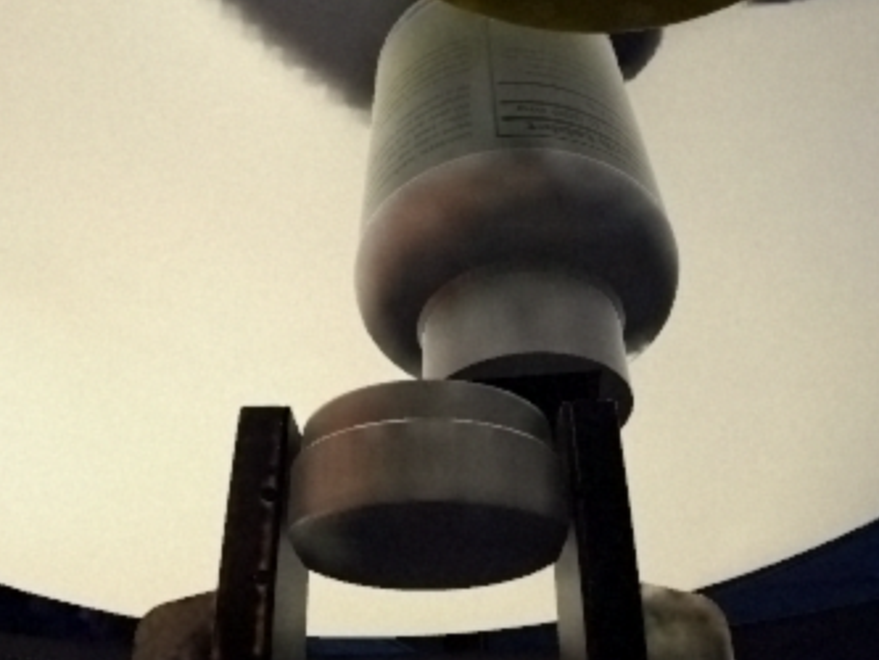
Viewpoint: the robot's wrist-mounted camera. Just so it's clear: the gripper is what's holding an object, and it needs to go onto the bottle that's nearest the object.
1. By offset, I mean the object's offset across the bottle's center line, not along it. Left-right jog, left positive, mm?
-15.2 mm
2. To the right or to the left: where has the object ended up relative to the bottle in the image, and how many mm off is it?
To the left, 15.2 mm
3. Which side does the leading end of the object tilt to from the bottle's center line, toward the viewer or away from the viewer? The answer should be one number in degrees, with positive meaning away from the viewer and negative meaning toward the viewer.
-3
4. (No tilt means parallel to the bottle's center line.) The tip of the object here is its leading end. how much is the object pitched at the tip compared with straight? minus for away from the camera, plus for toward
+3°
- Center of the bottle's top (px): (528, 415)
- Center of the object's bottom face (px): (426, 444)
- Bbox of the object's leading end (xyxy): [302, 379, 551, 491]
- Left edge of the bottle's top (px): (421, 419)
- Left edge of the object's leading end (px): (305, 448)
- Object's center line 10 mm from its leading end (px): (427, 507)
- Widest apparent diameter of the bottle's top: 212 px
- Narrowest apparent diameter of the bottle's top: 112 px
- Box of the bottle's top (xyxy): [422, 352, 634, 464]
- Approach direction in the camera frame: [-0.01, -0.79, 0.61]
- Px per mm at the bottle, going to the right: 6.6
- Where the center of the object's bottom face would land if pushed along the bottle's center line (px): (427, 415)
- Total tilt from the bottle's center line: 3 degrees
